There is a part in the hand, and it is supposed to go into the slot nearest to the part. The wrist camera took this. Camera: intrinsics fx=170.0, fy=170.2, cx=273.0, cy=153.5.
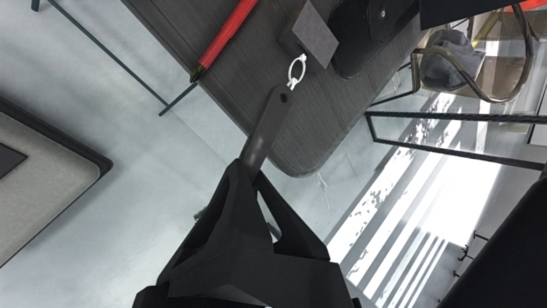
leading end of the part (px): [304, 54]
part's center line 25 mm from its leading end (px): [293, 78]
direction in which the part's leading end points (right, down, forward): [0.41, -0.90, 0.11]
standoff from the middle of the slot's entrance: 2.8 mm
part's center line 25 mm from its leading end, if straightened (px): [291, 79]
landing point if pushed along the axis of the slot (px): [305, 52]
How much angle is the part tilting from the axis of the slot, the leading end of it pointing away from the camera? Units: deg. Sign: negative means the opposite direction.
5
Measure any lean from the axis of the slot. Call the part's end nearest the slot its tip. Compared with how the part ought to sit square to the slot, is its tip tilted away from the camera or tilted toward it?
Away from the camera
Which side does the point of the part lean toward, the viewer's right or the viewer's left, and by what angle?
The viewer's left, 2°
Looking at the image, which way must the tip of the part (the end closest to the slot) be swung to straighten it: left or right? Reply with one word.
right
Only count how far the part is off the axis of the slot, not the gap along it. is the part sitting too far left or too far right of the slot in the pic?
too far right
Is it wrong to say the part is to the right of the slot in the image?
No
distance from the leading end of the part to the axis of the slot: 4.6 mm
